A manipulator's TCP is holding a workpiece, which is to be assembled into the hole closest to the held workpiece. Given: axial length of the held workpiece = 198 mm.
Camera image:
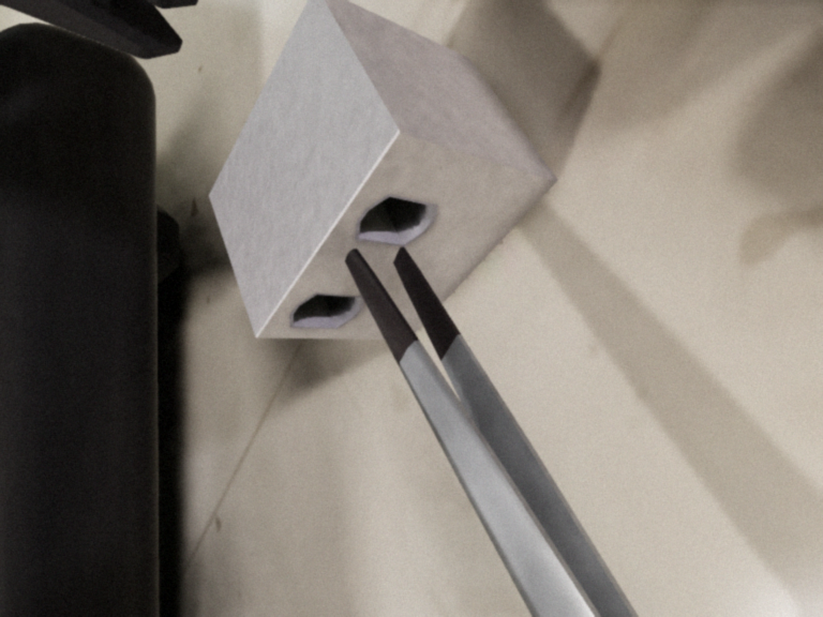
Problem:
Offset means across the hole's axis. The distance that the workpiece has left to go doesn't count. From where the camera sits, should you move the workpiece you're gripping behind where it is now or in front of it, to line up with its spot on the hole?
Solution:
In front

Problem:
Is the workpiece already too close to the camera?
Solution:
No

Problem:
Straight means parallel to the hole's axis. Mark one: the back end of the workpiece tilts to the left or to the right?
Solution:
right

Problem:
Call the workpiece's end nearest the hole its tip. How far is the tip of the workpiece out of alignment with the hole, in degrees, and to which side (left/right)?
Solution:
3 degrees, left

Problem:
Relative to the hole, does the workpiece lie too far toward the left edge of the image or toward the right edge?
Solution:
It lies too far toward the left edge.

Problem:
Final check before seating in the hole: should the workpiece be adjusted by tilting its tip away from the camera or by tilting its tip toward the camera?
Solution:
It should be adjusted by tilting its tip 4° toward the camera.

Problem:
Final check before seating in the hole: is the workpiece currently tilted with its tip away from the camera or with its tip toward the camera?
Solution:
It is tilted with its tip 4° away from the camera.
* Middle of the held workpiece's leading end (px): [375, 255]
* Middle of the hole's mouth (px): [396, 222]
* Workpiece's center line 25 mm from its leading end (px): [420, 333]
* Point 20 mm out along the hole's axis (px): [430, 286]
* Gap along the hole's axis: 3.9 mm
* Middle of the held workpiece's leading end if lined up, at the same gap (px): [403, 234]
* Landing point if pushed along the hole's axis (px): [369, 243]
